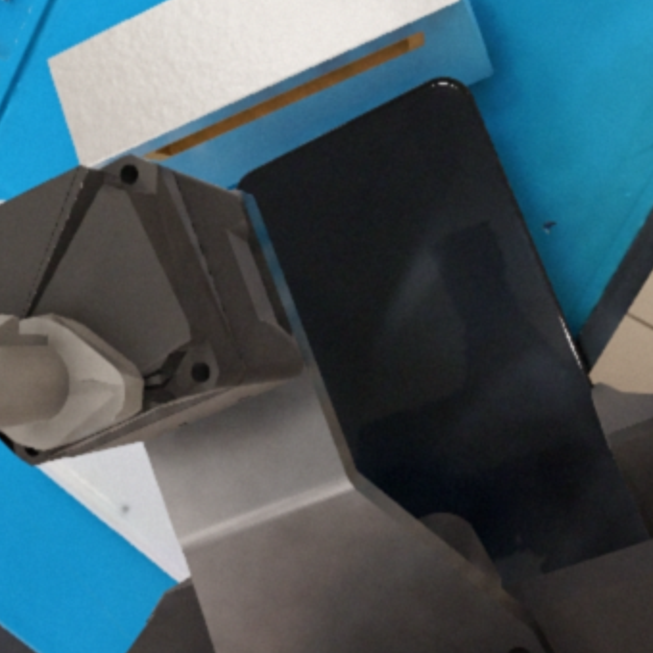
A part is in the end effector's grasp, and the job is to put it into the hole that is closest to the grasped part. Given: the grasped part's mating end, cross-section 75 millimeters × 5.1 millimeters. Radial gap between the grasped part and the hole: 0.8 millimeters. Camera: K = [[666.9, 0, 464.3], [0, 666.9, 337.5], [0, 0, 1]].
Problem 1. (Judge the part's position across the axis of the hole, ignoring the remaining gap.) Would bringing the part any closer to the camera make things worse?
No
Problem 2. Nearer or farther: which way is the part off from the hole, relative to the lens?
Farther
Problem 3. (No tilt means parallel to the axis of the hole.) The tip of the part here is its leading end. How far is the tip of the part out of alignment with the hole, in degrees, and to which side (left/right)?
4.8 degrees, left
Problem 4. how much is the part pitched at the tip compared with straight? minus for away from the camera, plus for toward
+5.7°
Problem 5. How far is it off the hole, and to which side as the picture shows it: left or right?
13.0 mm to the right
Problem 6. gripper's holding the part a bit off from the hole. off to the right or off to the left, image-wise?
to the right
